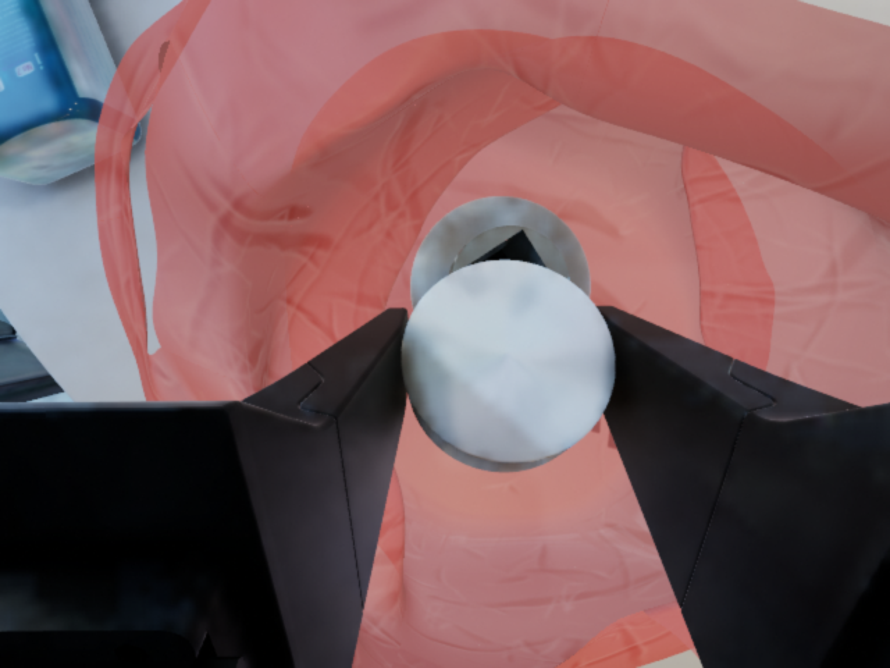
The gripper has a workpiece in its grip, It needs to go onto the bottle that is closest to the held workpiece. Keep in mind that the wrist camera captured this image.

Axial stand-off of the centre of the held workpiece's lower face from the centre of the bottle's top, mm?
Unclear when looking along the axis: roughly 25 to 40 mm. A side view would help.
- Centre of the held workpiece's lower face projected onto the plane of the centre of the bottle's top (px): (490, 359)
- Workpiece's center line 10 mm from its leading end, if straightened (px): (505, 383)
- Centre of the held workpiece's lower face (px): (500, 375)
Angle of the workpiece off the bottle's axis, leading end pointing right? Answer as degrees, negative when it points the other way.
0
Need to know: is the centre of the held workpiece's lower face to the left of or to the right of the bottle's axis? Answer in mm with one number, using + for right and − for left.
-5
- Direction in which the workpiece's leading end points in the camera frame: [0.01, 0.36, 0.93]
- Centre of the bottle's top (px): (509, 285)
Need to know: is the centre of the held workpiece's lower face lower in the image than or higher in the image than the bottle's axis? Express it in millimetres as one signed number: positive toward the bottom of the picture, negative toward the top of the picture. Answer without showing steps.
19
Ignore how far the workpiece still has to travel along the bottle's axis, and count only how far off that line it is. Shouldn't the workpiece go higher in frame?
Yes
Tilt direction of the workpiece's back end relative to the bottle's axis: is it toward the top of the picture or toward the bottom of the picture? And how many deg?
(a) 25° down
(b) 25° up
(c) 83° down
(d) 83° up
b
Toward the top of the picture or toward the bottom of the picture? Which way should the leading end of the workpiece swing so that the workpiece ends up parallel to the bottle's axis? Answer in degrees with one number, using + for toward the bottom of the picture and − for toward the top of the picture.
-25
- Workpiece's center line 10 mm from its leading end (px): (505, 360)
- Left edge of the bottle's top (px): (450, 285)
